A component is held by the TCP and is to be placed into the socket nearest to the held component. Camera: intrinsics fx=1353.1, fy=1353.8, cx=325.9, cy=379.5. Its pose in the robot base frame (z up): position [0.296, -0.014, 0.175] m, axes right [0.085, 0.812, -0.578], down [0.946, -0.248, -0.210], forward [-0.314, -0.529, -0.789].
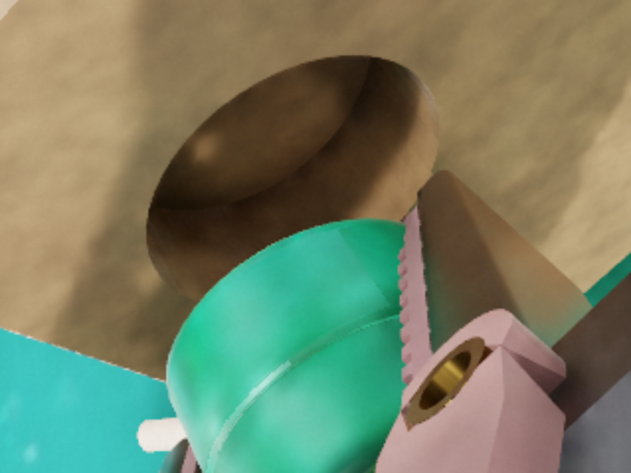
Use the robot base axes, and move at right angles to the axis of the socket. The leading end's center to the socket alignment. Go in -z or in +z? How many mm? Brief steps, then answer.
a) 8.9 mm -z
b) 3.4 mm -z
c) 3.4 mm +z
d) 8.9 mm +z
Move right ≈ 6.8 mm, along [-0.42, 0.84, -0.35]
Move away from the camera ≈ -6.1 mm, along [0.16, -0.31, -0.94]
z: 6.8 × -0.35 + -6.1 × -0.94 = 3.4 mm
So: c
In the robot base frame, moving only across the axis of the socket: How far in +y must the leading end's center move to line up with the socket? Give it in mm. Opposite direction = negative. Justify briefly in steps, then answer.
Move right ≈ 6.8 mm, along [-0.42, 0.84, -0.35]
Move away from the camera ≈ -6.1 mm, along [0.16, -0.31, -0.94]
y: 6.8 × 0.84 + -6.1 × -0.31 = 7.6 mm
So: 7.6
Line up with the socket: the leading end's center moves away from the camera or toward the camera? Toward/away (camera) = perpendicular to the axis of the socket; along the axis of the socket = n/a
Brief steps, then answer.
Leading end at [304, 325], socket at [297, 190]
Gap along the axis ≈ 10.5 mm
Pushed straight in, it lands at [261, 255]
Its miss has a component of 36.1 px away from the camera
Scale that way ≈ 5.89 px/mm
Offset = 36.1 / 5.89 = 6.1 mm
So: toward
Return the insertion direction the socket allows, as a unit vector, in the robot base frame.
[-0.89, -0.45, 0.00]
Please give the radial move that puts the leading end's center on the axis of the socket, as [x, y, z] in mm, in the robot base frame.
[-3.9, 7.6, 3.3]
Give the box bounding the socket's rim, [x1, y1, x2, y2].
[146, 55, 439, 305]
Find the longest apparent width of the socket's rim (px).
327 px
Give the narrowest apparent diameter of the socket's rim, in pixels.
204 px
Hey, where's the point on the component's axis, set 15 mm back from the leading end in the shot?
[368, 436]
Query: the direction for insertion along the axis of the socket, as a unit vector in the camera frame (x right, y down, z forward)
[-0.44, -0.73, 0.52]
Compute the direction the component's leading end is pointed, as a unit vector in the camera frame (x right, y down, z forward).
[-0.43, -0.74, 0.52]
